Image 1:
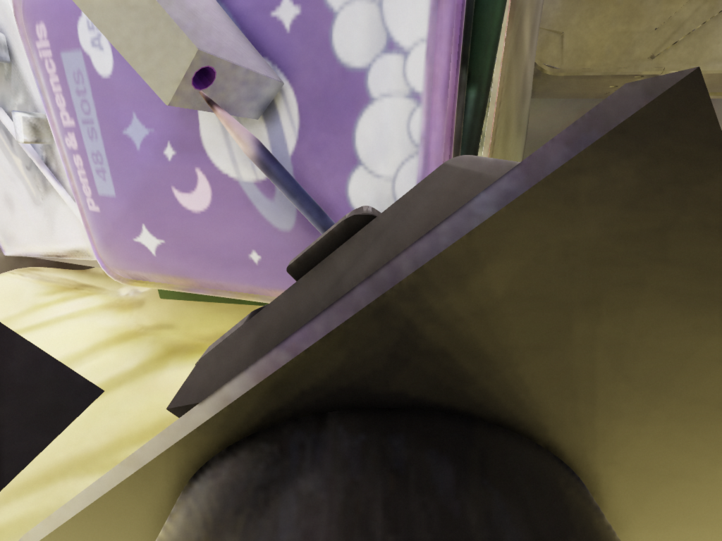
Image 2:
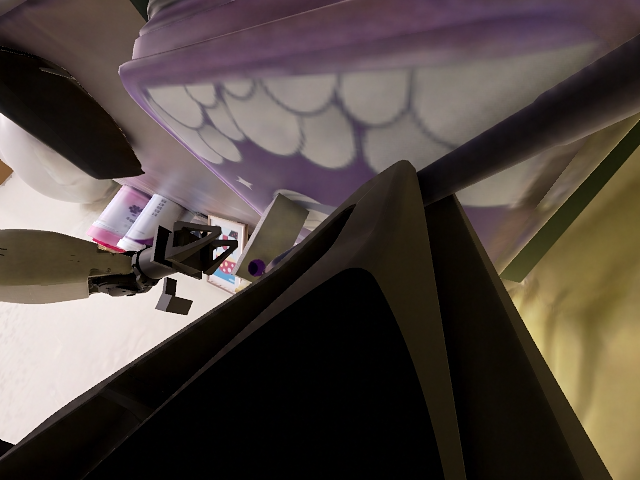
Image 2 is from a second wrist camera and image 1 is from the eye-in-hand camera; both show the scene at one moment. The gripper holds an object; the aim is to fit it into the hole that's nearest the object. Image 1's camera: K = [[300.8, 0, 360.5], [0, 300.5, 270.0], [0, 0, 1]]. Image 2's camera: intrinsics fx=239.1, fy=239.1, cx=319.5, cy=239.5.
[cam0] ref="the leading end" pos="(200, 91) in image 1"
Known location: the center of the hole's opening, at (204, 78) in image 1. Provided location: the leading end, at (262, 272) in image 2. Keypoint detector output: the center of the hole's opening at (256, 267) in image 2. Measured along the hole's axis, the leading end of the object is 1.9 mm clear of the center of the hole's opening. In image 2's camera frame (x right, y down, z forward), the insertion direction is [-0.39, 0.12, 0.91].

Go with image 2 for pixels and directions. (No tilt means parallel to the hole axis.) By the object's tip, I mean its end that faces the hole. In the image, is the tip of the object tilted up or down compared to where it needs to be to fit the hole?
down
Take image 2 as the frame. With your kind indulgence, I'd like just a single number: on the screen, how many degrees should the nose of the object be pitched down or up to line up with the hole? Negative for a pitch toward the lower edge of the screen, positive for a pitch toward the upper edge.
+11°
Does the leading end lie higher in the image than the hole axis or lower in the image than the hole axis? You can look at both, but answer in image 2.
Lower
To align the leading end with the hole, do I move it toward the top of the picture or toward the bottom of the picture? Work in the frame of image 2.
Up
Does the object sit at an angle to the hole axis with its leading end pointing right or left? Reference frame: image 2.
Left
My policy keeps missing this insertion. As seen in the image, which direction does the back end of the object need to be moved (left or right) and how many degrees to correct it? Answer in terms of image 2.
Left, 10 degrees
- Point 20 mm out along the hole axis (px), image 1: (246, 127)
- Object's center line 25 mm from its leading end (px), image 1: (258, 153)
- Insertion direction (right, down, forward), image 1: [-0.65, -0.75, -0.11]
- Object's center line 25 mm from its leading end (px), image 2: (282, 262)
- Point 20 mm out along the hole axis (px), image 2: (263, 267)
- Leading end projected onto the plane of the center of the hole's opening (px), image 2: (262, 272)
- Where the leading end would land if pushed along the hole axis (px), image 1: (196, 86)
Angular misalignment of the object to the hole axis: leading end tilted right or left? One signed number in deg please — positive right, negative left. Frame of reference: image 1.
-2
